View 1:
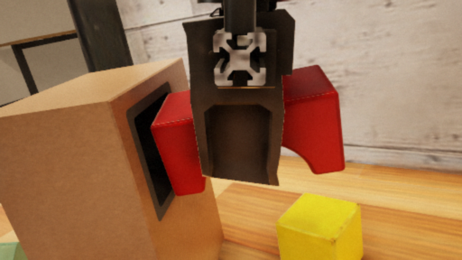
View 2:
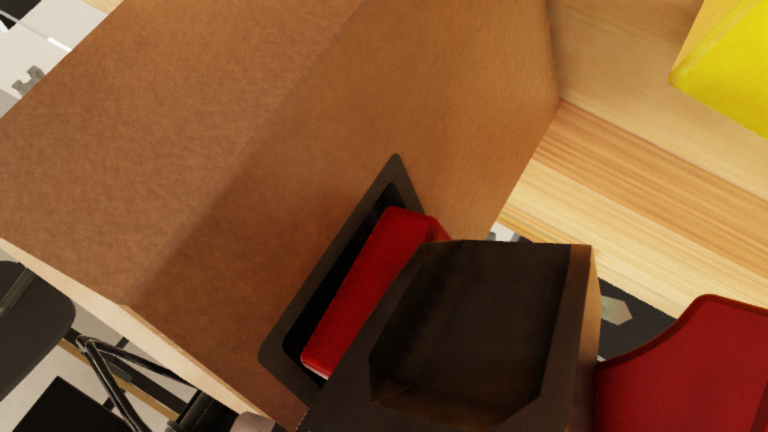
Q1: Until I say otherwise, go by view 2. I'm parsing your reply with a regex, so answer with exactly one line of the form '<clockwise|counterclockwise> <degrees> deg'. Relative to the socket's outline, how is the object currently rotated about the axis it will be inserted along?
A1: counterclockwise 7.2 deg
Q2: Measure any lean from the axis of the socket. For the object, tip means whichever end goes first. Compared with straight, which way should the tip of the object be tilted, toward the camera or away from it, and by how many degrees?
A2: Toward the camera, 5.9°
